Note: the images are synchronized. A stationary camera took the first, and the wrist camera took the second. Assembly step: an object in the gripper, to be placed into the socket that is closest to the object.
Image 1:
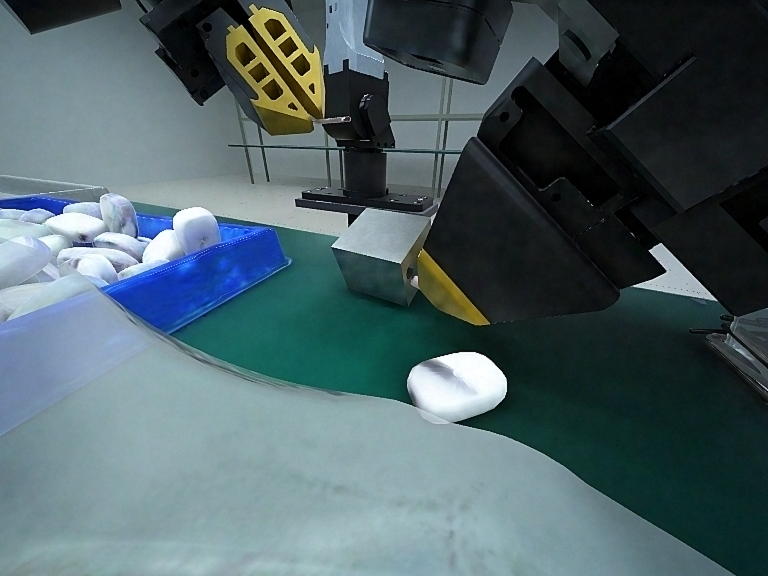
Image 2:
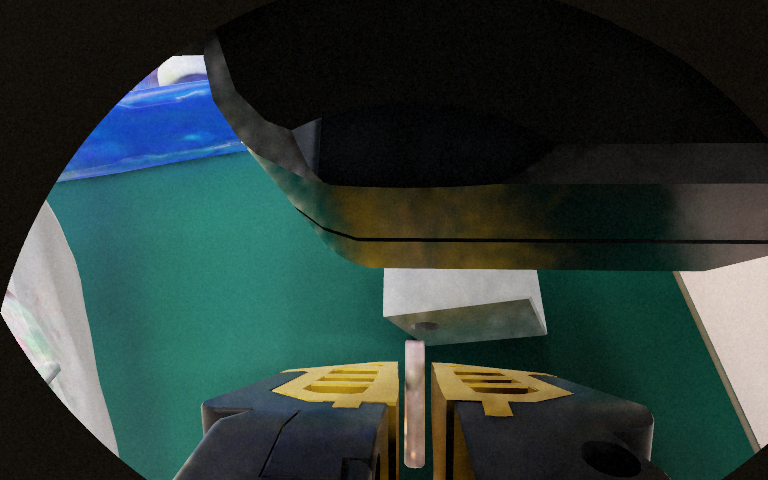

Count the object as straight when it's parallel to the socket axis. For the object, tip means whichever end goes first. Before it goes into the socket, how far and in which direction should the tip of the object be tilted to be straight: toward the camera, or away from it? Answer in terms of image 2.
14.8° away from the camera
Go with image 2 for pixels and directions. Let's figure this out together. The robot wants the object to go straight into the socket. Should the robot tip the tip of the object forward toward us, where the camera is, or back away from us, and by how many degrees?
Back away from us, 14.8 degrees.
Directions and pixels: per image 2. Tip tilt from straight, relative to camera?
14.8° toward the camera.
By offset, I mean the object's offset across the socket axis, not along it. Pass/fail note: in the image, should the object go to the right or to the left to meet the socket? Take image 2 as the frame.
To the right
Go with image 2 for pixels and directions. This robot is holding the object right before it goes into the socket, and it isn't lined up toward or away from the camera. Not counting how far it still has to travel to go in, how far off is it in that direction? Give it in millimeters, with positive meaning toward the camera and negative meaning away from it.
-2.4 mm
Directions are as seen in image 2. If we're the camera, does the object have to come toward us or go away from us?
toward us
